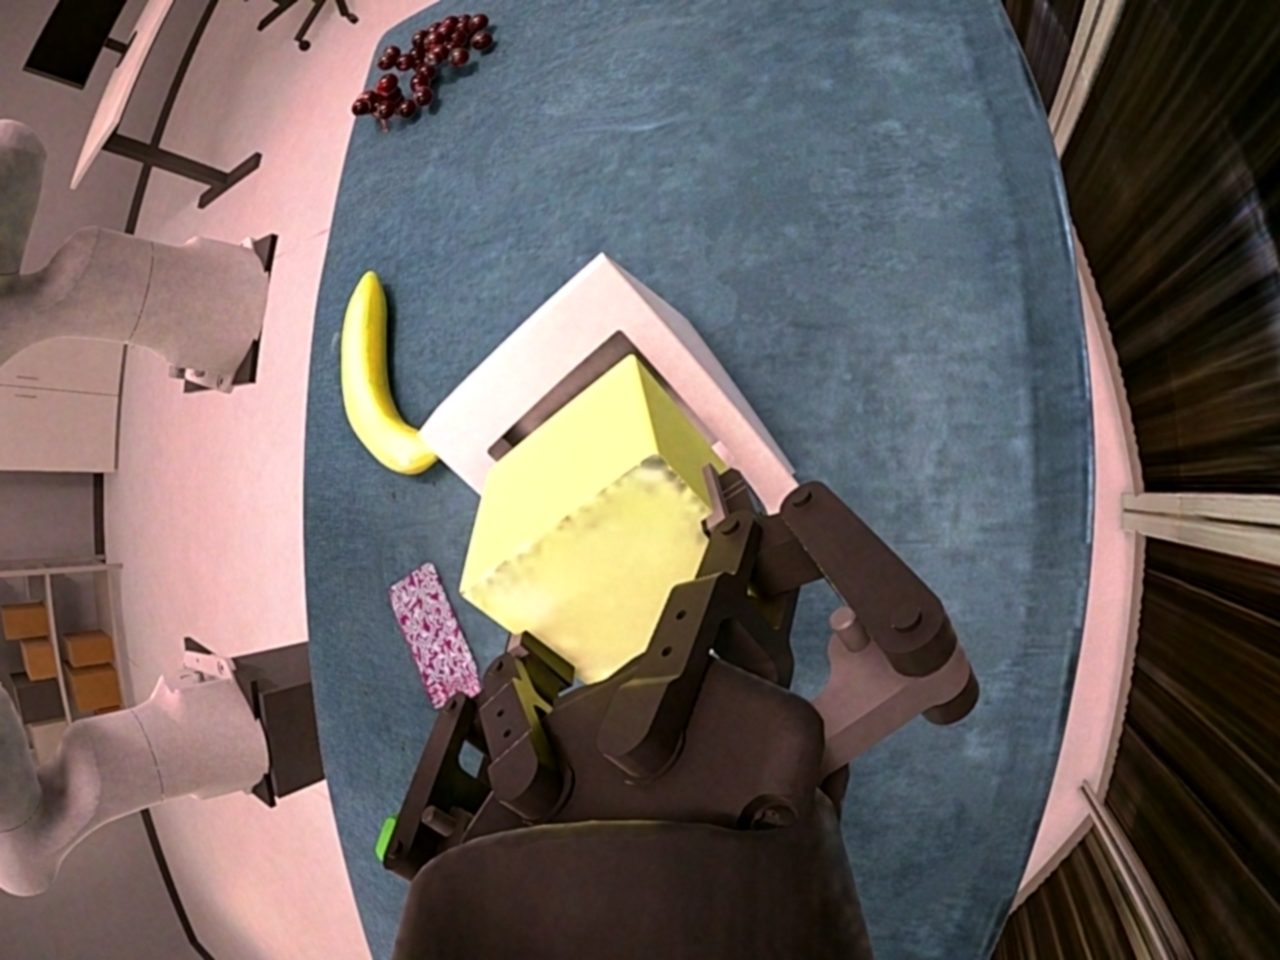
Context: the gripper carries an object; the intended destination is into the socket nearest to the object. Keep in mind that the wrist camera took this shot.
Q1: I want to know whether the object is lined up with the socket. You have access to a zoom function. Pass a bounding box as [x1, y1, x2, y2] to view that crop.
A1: [380, 200, 880, 700]
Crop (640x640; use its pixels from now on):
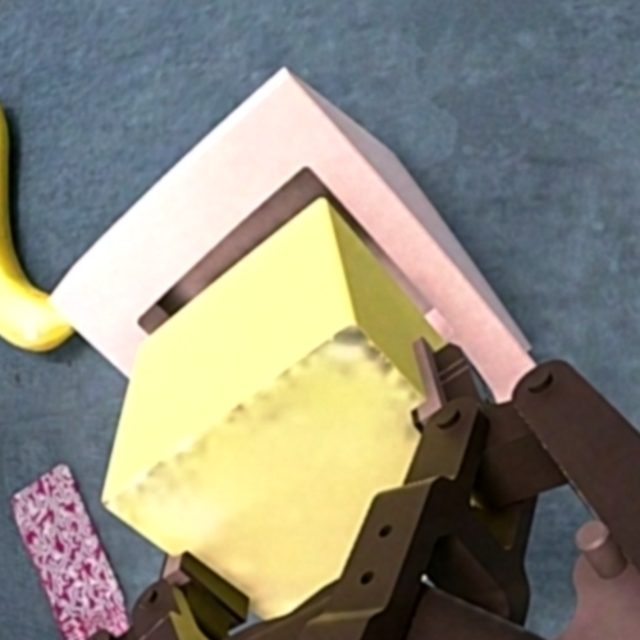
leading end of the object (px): (303, 353)
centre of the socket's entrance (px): (296, 326)
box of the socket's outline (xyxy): [133, 163, 455, 464]
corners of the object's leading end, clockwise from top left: (136, 344), (322, 195), (463, 362), (289, 480)
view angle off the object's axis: 31.5°
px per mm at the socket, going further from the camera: 3.0
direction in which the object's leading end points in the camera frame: [-0.09, -0.52, 0.85]
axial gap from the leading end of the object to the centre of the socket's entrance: 14 mm
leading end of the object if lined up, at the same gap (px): (298, 343)
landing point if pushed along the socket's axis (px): (301, 335)
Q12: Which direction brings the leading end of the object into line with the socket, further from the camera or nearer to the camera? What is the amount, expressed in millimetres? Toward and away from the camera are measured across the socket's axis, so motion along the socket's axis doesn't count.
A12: nearer, 3 mm
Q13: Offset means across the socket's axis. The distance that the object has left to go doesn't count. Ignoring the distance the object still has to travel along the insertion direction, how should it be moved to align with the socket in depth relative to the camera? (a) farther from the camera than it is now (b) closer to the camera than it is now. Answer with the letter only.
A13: b
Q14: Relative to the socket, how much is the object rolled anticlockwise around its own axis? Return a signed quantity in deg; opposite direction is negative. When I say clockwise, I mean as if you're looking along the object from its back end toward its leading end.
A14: -2.1
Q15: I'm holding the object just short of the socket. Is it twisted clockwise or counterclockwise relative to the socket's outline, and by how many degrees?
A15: Clockwise, 2.1 degrees.
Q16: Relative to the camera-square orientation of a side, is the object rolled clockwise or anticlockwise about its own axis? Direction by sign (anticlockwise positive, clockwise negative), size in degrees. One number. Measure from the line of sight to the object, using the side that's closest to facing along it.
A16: +33.8
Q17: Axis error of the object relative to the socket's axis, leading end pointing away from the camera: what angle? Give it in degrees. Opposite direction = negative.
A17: -7.1
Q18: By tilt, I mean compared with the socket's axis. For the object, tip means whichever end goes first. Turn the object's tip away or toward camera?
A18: away
